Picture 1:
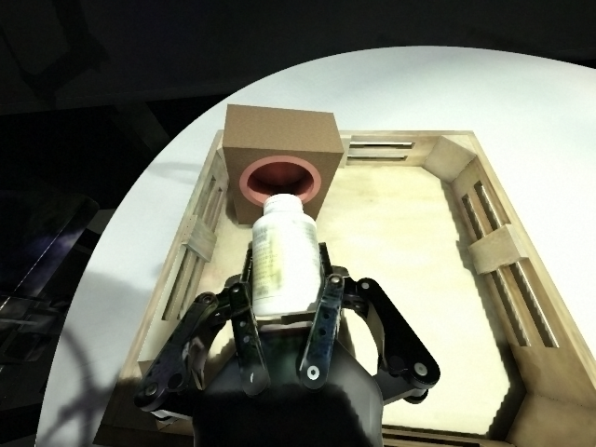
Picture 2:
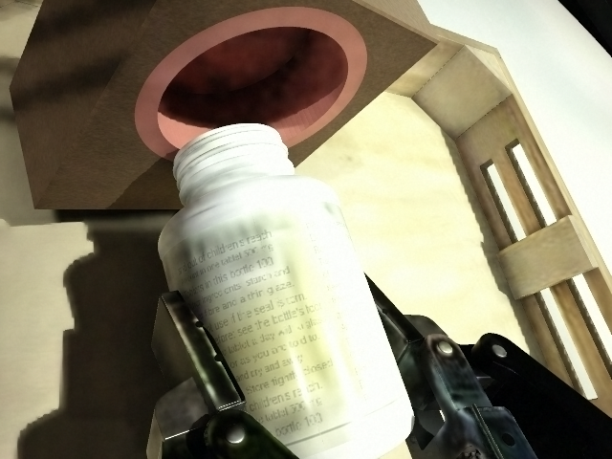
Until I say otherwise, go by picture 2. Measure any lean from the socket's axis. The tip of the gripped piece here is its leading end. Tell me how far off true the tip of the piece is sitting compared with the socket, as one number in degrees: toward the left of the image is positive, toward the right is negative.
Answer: -3°

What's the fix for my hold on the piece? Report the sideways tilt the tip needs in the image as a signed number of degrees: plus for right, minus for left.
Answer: -3°

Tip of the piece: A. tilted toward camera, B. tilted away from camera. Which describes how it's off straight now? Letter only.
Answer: A

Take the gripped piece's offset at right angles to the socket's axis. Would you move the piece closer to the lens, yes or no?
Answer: Yes

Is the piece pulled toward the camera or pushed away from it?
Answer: pushed

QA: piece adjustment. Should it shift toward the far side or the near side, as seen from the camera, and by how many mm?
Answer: Near side, 17.0 mm

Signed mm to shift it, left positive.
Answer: -13.3 mm

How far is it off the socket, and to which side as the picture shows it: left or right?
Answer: 13.3 mm to the left

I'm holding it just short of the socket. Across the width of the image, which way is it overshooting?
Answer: To the left.
